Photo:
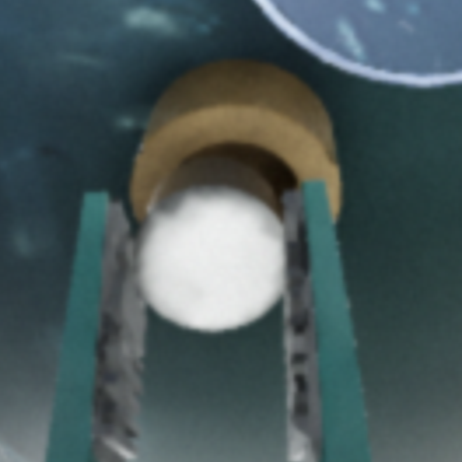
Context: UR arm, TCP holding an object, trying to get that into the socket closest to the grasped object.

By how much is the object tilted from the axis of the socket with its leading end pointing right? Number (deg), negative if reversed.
-2
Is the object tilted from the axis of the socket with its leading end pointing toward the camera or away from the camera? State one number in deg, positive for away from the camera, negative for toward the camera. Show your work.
Leading end at (213, 217)
20 mm back along its center line: (211, 260)
If it were straight, that would be at (205, 278)
The difference has a component of 17.0 px toward the camera
At about 4.0 px/mm, that's 17.0 / 4.0 = 4.2 mm
Its back end leans asin(4.2 / 20) = 12° that way, so its leading end points away from the camera
So: 12
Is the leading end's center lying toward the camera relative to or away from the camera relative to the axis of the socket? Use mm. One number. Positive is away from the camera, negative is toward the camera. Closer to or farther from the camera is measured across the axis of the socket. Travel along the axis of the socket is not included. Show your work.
Leading end at (213, 217), socket at (234, 200)
Gap along the axis ≈ 4.5 mm
Pushed straight in, it lands at (215, 205)
Its miss has a component of 6.5 px away from the camera
Scale that way ≈ 3.75 px/mm
Offset = 6.5 / 3.75 = 1.7 mm
So: 1.7
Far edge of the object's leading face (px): (207, 273)
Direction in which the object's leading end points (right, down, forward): [0.12, -0.31, 0.94]
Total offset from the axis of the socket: 4.4 mm
